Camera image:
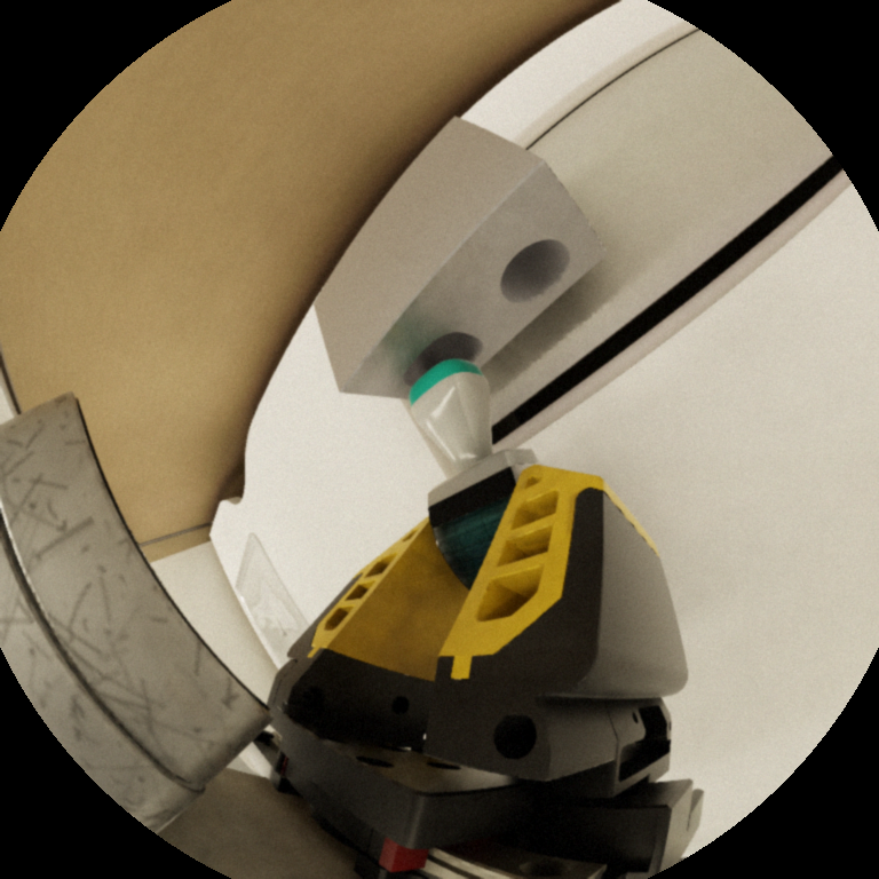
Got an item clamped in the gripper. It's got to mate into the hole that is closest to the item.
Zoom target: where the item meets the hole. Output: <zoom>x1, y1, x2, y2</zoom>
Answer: <zoom>280, 250, 600, 570</zoom>
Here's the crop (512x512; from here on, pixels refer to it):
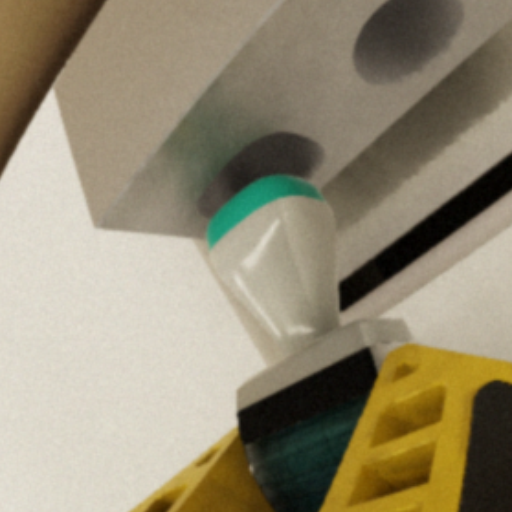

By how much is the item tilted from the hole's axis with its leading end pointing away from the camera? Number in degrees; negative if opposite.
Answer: -2

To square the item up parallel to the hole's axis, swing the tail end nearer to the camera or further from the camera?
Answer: nearer

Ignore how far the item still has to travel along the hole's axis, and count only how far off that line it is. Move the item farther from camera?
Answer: No

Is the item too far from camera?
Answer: Yes

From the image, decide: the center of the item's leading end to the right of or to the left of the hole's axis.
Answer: left

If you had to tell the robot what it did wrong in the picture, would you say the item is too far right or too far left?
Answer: I'd say it's too far left.

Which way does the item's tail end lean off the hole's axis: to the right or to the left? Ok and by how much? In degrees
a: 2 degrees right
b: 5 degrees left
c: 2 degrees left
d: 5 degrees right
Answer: b

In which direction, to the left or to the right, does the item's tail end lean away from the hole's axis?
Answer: left

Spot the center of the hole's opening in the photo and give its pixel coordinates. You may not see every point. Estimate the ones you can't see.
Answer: [262, 181]

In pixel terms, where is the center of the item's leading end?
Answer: [257, 200]

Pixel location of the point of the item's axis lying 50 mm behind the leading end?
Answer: [337, 407]

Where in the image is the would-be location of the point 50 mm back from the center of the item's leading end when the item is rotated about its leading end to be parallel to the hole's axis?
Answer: [357, 397]

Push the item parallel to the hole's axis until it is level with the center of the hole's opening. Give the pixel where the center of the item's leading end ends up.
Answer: [252, 192]
